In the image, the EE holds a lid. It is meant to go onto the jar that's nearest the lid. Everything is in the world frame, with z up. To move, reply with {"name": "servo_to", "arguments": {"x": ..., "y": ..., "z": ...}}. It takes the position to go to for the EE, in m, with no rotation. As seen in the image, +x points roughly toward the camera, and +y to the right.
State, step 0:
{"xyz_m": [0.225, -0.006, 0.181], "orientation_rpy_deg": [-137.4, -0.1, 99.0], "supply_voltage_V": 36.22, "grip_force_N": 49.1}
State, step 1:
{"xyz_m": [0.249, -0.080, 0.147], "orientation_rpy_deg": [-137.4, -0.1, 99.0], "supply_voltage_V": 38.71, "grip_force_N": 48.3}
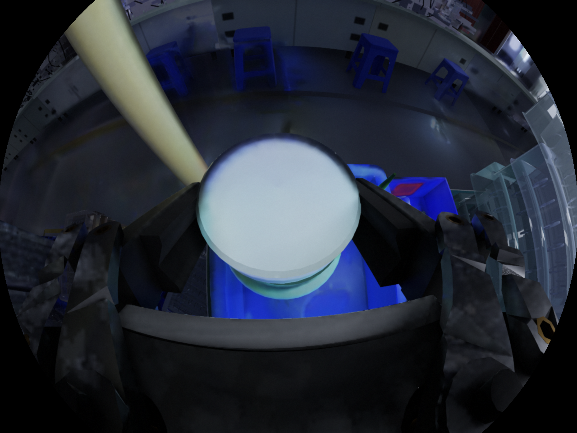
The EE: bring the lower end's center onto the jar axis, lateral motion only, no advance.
{"name": "servo_to", "arguments": {"x": 0.252, "y": -0.077, "z": 0.147}}
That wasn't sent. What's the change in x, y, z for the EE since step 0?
[0.024, -0.074, -0.034]
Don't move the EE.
{"name": "servo_to", "arguments": {"x": 0.249, "y": -0.080, "z": 0.147}}
